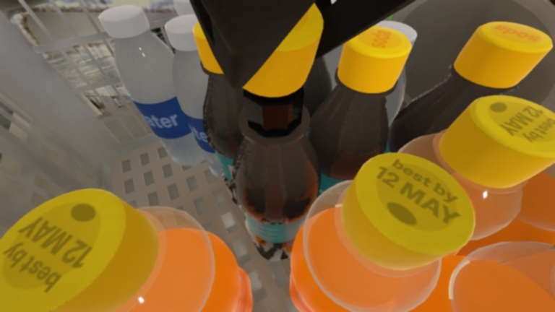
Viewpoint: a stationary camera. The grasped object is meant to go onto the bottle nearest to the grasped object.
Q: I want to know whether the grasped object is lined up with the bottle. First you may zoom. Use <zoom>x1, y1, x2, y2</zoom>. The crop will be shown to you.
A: <zoom>200, 10, 330, 140</zoom>
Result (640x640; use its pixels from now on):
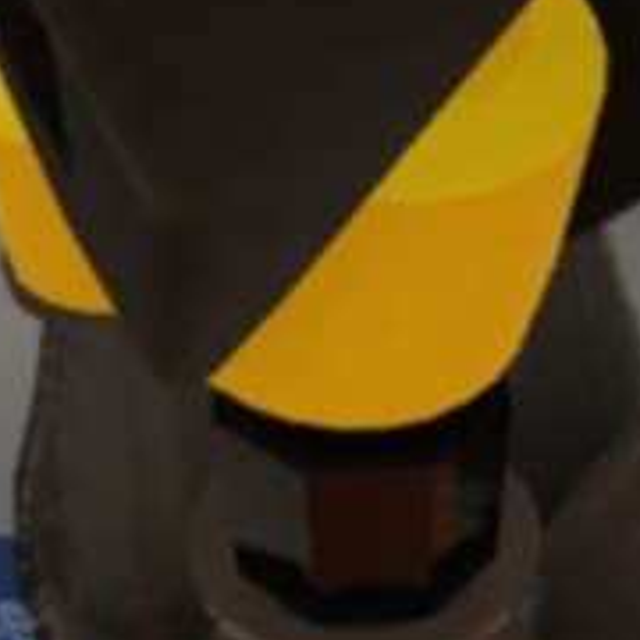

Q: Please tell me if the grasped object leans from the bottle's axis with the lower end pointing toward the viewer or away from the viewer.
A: Away

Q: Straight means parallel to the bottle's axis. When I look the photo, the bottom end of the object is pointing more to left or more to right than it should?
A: left

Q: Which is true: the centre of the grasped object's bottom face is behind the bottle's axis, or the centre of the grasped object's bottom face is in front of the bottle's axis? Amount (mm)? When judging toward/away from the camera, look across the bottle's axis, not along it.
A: Behind, 3 mm
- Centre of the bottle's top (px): [358, 375]
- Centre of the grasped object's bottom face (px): [340, 272]
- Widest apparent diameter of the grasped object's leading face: 391 px
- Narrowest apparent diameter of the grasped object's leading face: 288 px
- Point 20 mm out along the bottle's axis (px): [347, 84]
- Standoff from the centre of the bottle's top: 6 mm
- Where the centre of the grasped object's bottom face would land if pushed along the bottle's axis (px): [344, 350]
